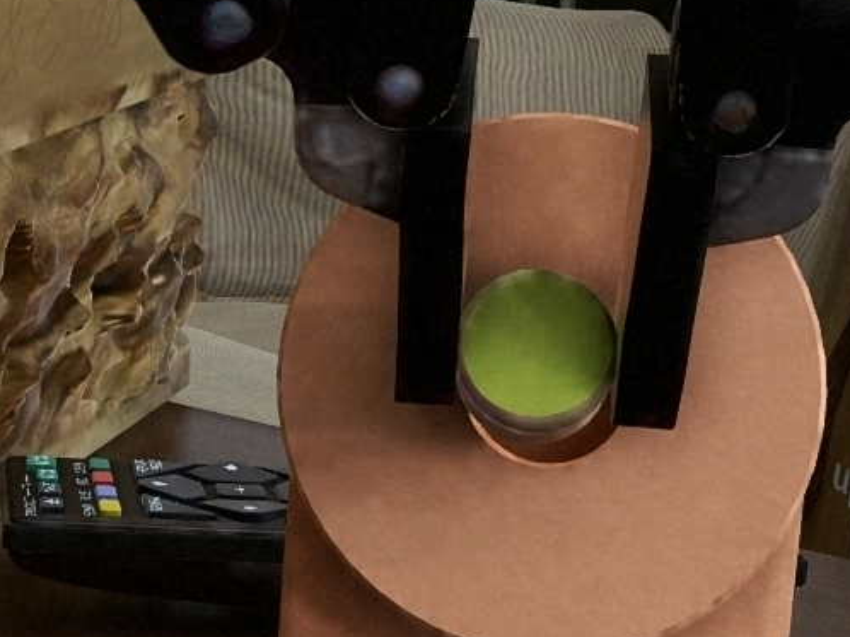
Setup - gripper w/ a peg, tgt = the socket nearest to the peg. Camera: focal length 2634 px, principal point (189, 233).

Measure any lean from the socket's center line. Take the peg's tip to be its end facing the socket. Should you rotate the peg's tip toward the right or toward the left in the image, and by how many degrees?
Toward the right, 4°
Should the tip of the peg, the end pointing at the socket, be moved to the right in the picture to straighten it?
Yes
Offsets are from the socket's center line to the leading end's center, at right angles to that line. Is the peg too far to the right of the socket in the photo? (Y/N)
N
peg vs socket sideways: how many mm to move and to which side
1.6 mm, right
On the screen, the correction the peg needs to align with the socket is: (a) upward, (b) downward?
(b) downward
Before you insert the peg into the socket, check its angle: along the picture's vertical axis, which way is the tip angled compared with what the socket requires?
Down
